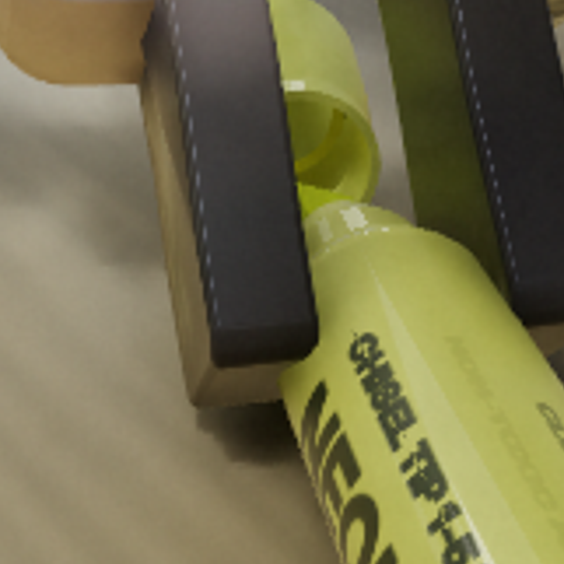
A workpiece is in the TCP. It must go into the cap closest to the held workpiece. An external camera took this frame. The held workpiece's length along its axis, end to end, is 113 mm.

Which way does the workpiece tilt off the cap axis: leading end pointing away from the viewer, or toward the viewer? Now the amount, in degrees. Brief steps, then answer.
Leading end at (306, 197)
30 mm back along its center line: (402, 392)
If it were straight, that would be at (374, 390)
The difference has a component of 11.8 px away from the viewer
At about 12.93 px/mm, that's 11.8 / 12.93 = 0.9 mm
Its back end leans asin(0.9 / 30) = 2° that way, so its leading end points toward the viewer
Final answer: toward, 2°
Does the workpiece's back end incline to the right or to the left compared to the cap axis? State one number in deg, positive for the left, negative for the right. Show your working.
Leading end at (306, 197)
30 mm back along its center line: (402, 392)
If it were straight, that would be at (374, 390)
The difference has a component of 24.9 px to the right
At about 15.05 px/mm, that's 24.9 / 15.05 = 1.7 mm
Its back end leans asin(1.7 / 30) = 3° that way, so its leading end points to the left
Final answer: -3
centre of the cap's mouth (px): (297, 169)
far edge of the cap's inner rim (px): (319, 232)
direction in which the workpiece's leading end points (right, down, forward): [-0.17, -0.32, 0.93]
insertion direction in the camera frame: [-0.11, -0.31, 0.94]
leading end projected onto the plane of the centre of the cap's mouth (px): (296, 168)
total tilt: 4°
